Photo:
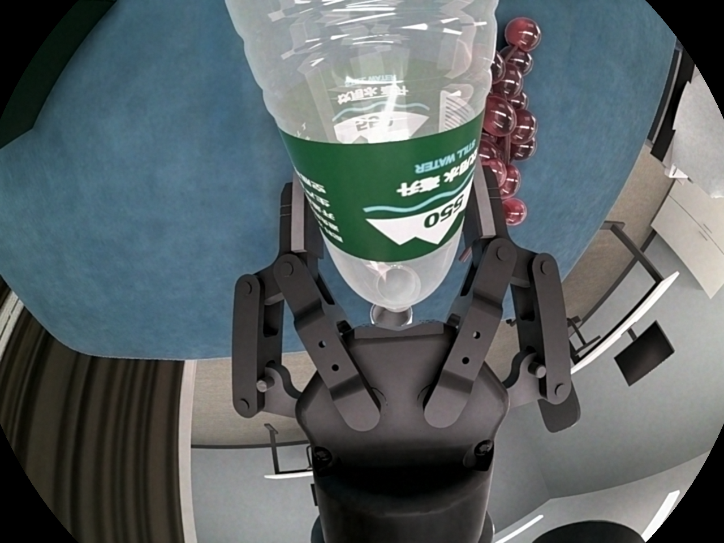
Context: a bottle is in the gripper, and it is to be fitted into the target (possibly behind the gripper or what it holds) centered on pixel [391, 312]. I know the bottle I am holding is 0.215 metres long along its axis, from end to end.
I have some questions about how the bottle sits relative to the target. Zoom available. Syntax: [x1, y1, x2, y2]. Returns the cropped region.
[290, 200, 470, 380]
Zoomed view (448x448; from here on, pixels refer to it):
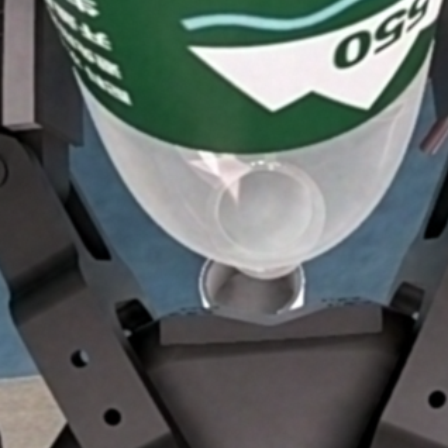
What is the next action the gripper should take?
Swing the bottle's tail end 12 deg farther from the camera, pivoting on its leading end. Move the bottle 5.4 mm left and 7.8 mm closer to the camera. Then push it straight in.
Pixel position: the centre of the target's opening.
(251, 280)
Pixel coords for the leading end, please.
(266, 237)
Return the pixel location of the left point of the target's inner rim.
(206, 283)
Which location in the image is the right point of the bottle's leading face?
(310, 234)
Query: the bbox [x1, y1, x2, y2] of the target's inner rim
[206, 242, 297, 319]
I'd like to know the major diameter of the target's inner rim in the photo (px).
91
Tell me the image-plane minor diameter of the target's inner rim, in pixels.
75
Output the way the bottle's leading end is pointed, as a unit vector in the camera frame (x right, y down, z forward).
[0.14, 0.48, 0.87]
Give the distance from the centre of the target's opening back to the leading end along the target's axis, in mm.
10.6
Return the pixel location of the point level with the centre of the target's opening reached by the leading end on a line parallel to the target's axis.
(267, 257)
